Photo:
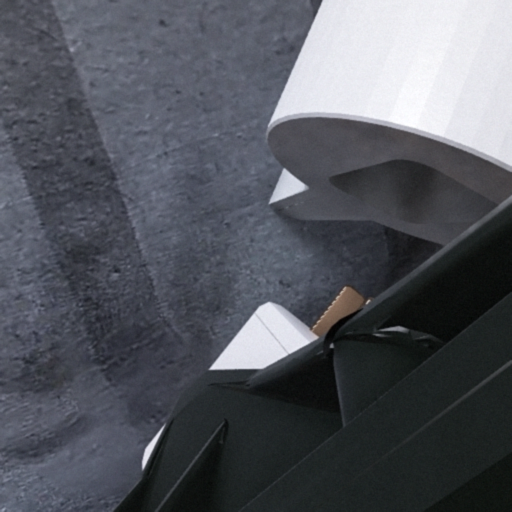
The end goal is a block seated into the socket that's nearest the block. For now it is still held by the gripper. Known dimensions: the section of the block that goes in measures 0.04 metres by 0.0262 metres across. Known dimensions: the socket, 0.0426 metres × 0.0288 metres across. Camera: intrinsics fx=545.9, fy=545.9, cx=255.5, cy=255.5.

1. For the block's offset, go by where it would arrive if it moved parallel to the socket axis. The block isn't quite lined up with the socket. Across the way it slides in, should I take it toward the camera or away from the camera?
away
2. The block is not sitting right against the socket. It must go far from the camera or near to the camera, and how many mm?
Far from the camera, by 5.7 mm.
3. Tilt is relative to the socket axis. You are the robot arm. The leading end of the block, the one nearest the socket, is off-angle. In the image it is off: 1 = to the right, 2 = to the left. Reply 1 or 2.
1
